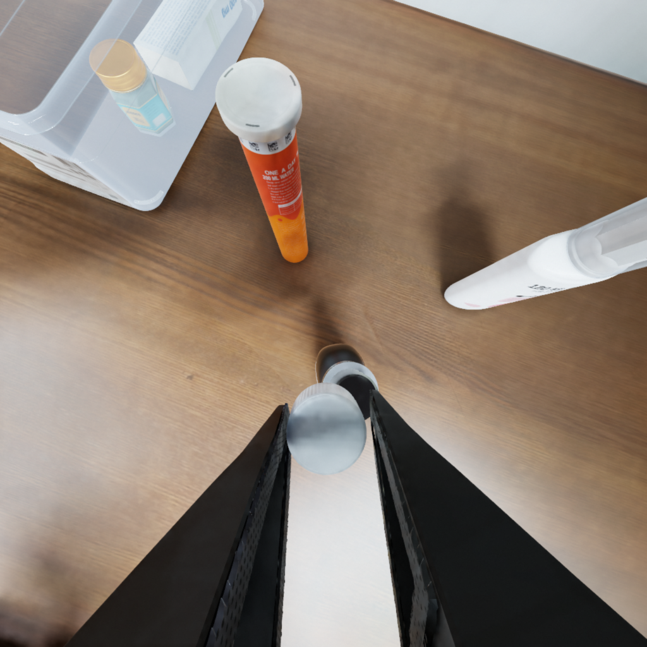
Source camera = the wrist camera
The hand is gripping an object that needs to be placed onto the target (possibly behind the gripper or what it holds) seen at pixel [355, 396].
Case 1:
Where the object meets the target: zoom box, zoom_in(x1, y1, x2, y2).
zoom_in(220, 340, 400, 520)
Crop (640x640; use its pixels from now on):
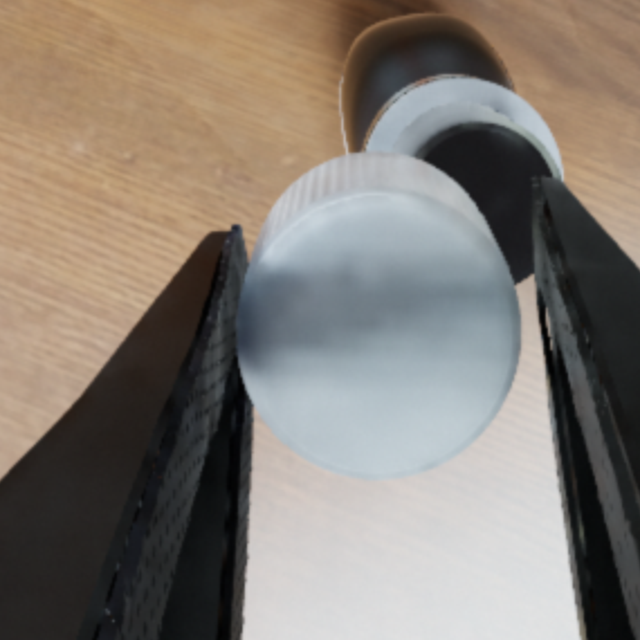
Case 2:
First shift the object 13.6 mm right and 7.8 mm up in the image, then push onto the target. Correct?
No. Tilt the object's rear end 5° up in the image, pivoting on its leading end. Then make that move, and guide it straight on.
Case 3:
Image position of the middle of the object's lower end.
(374,274)
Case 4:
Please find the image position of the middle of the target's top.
(480,202)
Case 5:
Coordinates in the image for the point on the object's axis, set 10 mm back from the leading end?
(377,310)
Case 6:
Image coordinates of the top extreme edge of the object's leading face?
(374,150)
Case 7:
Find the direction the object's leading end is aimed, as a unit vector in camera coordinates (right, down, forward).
[-0.02, 0.04, 1.00]
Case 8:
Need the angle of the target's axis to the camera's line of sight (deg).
15
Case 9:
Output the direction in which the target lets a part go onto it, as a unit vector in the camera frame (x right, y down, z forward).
[-0.03, 0.12, 0.99]
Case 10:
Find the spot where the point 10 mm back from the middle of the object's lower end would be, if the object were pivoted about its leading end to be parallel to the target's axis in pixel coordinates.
(377,302)
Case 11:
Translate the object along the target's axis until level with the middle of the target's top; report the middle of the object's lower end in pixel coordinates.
(373,267)
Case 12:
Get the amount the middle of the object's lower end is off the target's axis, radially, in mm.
15.7
